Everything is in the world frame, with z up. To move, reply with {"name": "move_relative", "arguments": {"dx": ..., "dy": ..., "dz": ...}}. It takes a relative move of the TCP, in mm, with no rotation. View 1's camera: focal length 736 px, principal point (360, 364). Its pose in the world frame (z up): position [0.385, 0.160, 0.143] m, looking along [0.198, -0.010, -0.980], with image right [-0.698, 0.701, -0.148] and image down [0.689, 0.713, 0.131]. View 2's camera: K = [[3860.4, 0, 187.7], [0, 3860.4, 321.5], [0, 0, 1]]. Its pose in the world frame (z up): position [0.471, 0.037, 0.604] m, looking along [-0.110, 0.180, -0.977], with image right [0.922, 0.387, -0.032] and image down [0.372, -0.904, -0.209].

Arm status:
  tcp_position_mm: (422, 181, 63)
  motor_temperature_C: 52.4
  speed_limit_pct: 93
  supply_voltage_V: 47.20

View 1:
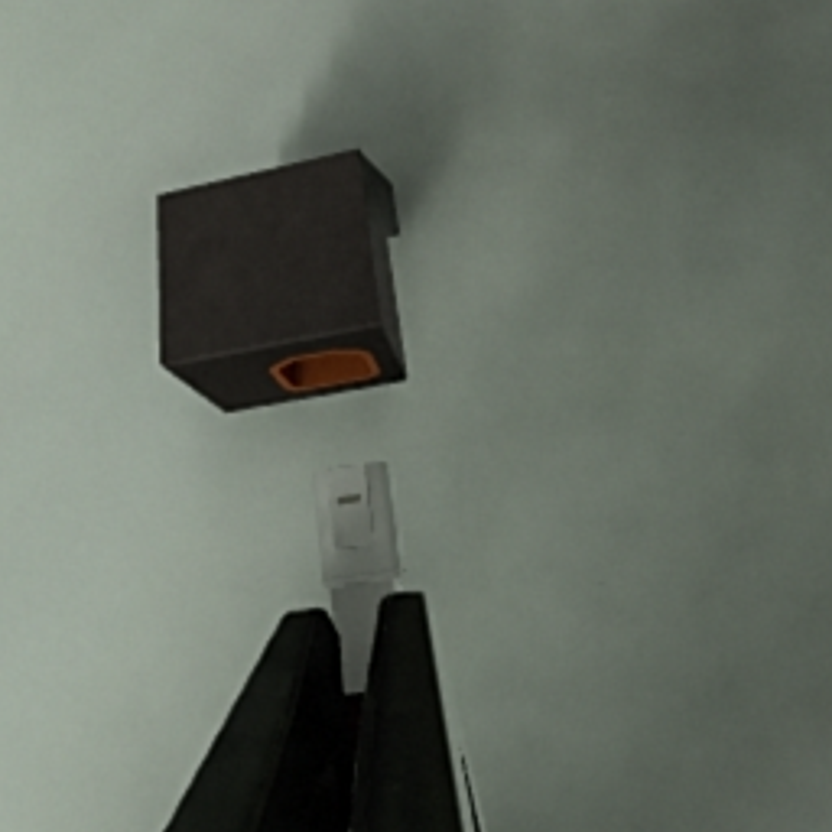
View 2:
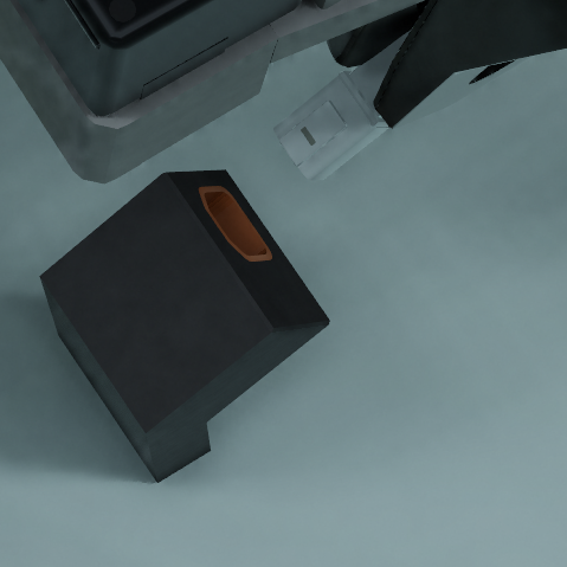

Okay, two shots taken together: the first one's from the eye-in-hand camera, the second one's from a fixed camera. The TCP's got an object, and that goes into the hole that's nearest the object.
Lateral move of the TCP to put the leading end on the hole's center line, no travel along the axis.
{"name": "move_relative", "arguments": {"dx": 2, "dy": -1, "dz": 0}}
